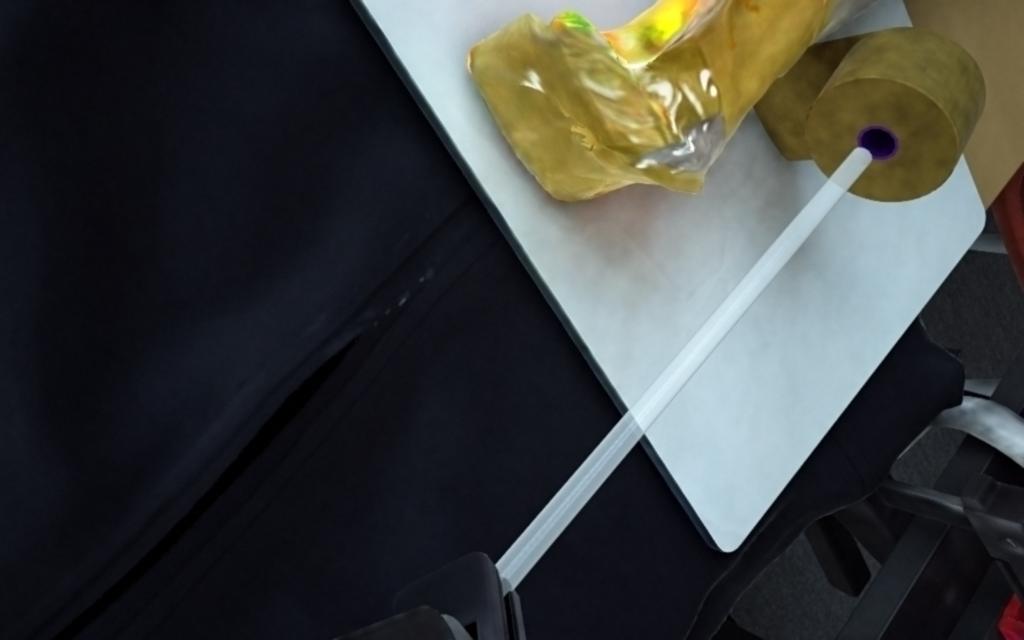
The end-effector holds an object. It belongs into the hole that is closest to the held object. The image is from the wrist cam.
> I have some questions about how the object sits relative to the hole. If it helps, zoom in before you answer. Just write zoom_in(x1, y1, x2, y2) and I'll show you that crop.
zoom_in(800, 100, 940, 240)
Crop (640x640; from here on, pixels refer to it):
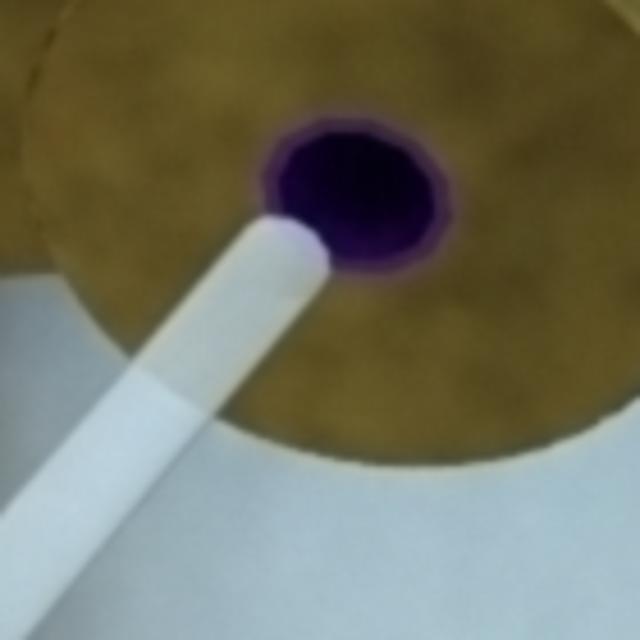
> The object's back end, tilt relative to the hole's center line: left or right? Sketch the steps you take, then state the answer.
Leading end at (283, 258)
30 mm back along its center line: (53, 528)
If it were straight, that would be at (103, 557)
The difference has a component of 58.4 px left
At about 17.6 px/mm, that's 58.4 / 17.6 = 3.3 mm
Its back end leans asin(3.3 / 30) = 6° that way, so its leading end points right
Final answer: left
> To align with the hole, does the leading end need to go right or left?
right
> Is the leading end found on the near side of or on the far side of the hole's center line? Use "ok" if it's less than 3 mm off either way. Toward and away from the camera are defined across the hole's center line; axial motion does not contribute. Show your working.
Leading end at (283, 258), hole at (355, 197)
Gap along the axis ≈ 6.1 mm
Pushed straight in, it lands at (317, 201)
Its miss has a component of 20.7 px to the far side
Scale that way ≈ 13.21 px/mm
Offset = 20.7 / 13.21 = 1.6 mm
Final answer: ok
